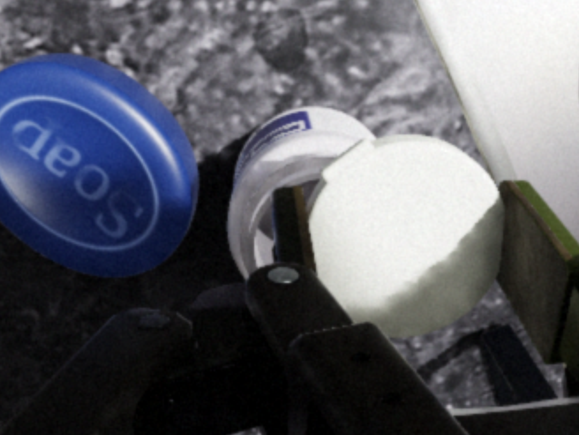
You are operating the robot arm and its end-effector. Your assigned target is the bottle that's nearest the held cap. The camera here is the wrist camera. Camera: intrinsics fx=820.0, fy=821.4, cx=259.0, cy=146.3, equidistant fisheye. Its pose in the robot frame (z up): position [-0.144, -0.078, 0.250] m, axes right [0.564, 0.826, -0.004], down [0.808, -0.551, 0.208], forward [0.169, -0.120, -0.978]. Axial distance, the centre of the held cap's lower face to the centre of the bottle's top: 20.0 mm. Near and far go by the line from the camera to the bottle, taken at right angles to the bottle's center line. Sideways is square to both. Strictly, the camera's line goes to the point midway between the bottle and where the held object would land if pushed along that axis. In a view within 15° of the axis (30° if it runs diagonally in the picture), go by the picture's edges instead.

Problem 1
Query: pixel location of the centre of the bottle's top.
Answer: (325, 247)
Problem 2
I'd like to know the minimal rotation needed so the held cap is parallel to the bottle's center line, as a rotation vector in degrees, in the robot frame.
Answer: [0, -3, 0]
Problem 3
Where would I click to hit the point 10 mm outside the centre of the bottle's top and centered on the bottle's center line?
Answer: (328, 262)
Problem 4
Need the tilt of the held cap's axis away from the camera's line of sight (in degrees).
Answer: 23°
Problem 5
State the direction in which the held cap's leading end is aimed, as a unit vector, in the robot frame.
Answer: [-0.05, -0.01, -1.00]
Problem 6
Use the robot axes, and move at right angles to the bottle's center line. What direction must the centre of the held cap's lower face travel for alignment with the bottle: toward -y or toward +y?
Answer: -y
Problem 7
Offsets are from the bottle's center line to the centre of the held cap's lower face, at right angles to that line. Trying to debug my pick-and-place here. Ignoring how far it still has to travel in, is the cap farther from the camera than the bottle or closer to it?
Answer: Closer
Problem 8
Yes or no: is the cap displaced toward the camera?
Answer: Yes
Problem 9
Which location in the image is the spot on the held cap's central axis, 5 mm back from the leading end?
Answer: (406, 240)
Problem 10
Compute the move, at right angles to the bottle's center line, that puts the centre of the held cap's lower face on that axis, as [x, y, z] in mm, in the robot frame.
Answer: [0.1, -17.9, 0.0]
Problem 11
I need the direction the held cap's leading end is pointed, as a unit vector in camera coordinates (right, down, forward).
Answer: [-0.03, -0.25, 0.97]
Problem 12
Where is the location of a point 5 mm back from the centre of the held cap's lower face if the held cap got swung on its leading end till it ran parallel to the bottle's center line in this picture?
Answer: (405, 239)
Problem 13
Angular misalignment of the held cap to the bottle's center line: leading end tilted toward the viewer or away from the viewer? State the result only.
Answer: toward
